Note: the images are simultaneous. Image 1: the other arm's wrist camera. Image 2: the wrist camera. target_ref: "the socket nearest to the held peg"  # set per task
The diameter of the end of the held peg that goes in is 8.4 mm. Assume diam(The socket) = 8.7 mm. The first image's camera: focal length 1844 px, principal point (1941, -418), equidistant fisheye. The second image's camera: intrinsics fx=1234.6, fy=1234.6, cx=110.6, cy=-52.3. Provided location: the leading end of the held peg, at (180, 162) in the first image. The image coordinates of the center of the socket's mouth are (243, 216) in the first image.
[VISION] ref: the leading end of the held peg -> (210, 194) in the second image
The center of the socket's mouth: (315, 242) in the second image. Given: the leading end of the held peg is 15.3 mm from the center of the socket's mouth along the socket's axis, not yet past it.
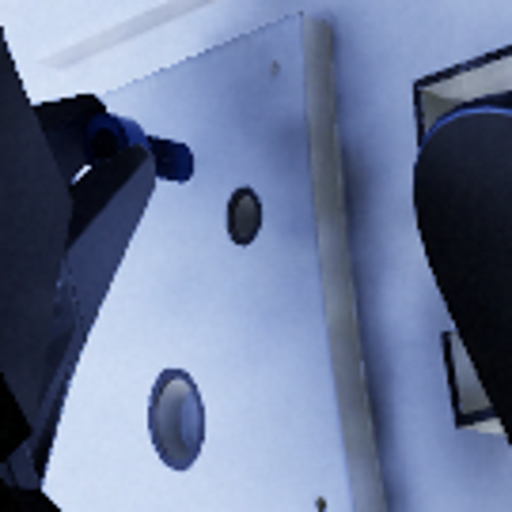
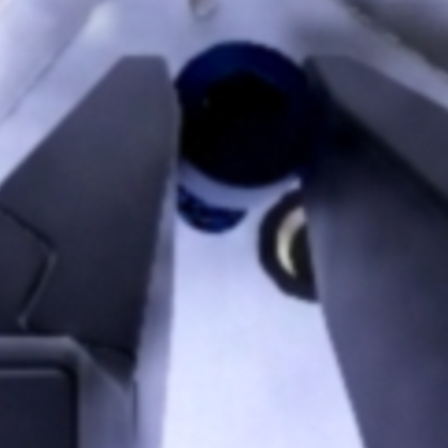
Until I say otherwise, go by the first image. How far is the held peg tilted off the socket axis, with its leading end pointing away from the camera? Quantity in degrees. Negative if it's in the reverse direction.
17
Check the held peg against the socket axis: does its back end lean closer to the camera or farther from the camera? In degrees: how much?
17° closer
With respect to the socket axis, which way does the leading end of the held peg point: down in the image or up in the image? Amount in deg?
4° up
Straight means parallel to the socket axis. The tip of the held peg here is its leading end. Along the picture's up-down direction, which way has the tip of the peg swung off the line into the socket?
Upward
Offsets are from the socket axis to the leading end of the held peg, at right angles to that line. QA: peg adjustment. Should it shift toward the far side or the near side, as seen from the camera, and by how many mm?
Near side, 6.3 mm
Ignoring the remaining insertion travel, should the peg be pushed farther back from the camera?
No.
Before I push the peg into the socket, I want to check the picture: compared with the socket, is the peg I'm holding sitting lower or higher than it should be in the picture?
higher
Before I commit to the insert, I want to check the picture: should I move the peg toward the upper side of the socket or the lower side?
Move it toward the lower side in the picture.
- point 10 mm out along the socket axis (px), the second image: (302, 230)
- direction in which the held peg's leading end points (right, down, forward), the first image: [-0.30, 0.37, 0.88]
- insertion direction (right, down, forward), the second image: [0.28, 0.34, 0.90]
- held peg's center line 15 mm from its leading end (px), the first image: (141, 154)
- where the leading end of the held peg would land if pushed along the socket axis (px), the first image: (231, 179)
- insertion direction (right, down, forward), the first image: [-0.01, 0.46, 0.89]
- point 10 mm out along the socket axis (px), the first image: (210, 205)
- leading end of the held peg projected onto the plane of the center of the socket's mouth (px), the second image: (238, 216)
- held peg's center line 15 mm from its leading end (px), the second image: (224, 158)
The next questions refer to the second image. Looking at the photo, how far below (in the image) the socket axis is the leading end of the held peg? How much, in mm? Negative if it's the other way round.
-3.3
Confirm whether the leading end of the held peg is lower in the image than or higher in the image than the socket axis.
higher
